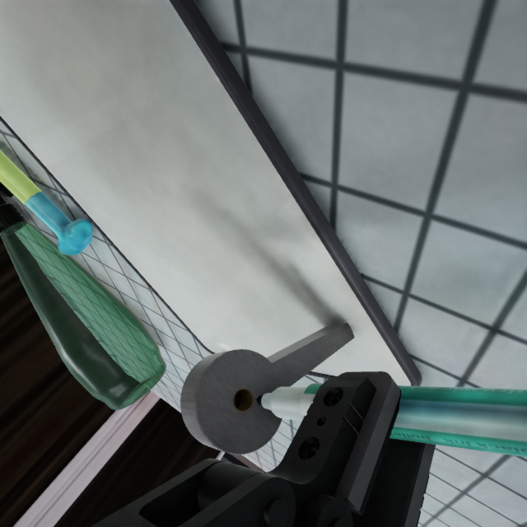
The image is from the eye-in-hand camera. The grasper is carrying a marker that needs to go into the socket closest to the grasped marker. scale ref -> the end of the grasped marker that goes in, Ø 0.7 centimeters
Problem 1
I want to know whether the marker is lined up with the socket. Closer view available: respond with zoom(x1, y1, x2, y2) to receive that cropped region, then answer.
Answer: zoom(210, 340, 310, 440)
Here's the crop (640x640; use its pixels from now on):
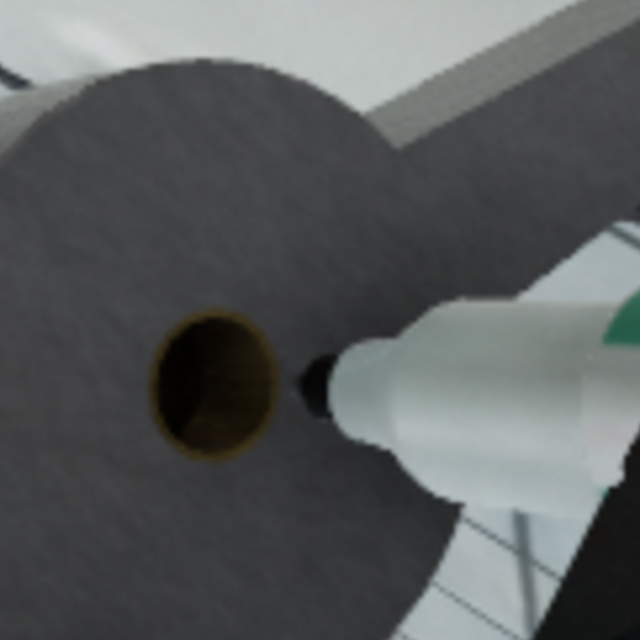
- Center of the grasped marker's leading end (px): (300, 385)
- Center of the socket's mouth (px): (214, 385)
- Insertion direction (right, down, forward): [-0.48, 0.26, 0.84]
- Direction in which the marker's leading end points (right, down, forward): [-0.63, 0.21, 0.75]
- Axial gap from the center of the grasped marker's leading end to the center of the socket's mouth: 1.8 mm
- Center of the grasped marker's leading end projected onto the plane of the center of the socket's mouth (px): (288, 384)
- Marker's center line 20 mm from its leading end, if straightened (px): (452, 395)
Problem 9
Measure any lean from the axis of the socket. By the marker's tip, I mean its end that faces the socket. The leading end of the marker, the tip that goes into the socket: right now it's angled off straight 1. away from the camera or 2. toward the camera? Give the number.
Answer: 2
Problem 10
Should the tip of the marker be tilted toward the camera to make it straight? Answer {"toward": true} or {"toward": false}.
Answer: {"toward": false}
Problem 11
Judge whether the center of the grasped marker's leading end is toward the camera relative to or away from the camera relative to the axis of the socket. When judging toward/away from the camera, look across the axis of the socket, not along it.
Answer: Away
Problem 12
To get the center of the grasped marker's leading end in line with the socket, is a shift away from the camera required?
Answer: No
